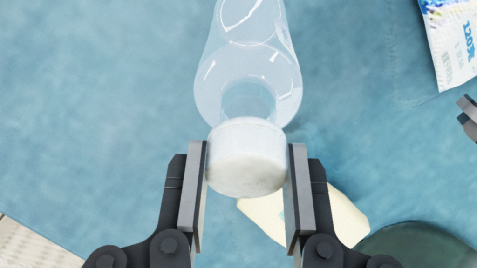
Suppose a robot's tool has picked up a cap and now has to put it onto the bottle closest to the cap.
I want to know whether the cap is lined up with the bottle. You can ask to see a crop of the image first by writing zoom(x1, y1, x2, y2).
zoom(180, 60, 320, 200)
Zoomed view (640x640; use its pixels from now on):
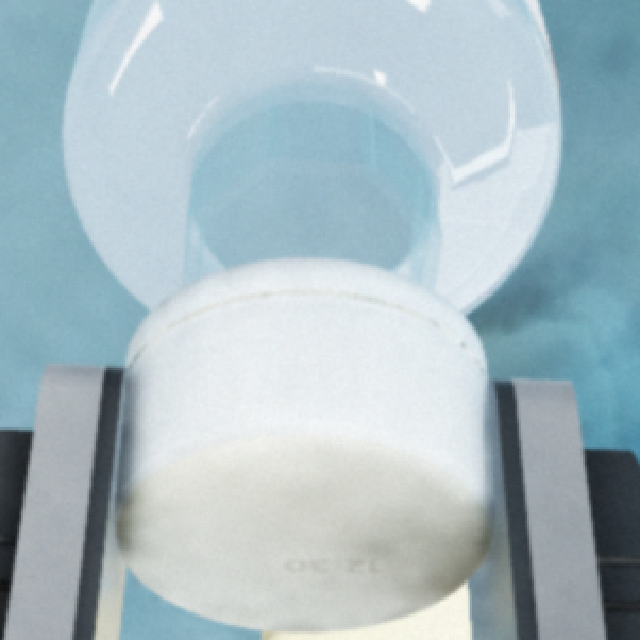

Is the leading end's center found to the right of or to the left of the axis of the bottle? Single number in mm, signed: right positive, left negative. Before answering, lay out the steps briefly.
Leading end at (305, 372), bottle at (309, 275)
Gap along the axis ≈ 18.8 mm
Pushed straight on, it lands at (306, 269)
Its miss has a component of 3.7 px left
Scale that way ≈ 10.32 px/mm
Offset = 3.7 / 10.32 = 0.4 mm
Answer: -0.4

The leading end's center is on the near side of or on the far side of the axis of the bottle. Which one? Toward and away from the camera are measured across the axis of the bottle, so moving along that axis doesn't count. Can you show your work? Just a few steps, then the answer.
Leading end at (305, 372), bottle at (309, 275)
Gap along the axis ≈ 18.8 mm
Pushed straight on, it lands at (306, 269)
Its miss has a component of 6.3 px to the near side
Scale that way ≈ 9.04 px/mm
Offset = 6.3 / 9.04 = 0.7 mm
Answer: near side

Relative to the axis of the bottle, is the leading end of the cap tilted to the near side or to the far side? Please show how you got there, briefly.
If it were straight, the cap would be seen about 32° from end-on
It's seen about 53° from end-on
Its tail end leans 53 - 32 = 21° to the far side, so its leading end points to the near side
Answer: near side

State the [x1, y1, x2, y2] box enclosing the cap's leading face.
[126, 254, 485, 473]

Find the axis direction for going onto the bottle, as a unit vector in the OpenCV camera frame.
[0.02, -0.51, 0.86]

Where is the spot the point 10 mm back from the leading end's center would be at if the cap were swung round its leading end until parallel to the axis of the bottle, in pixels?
(305, 436)

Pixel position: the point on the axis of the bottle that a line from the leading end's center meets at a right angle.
(309, 379)
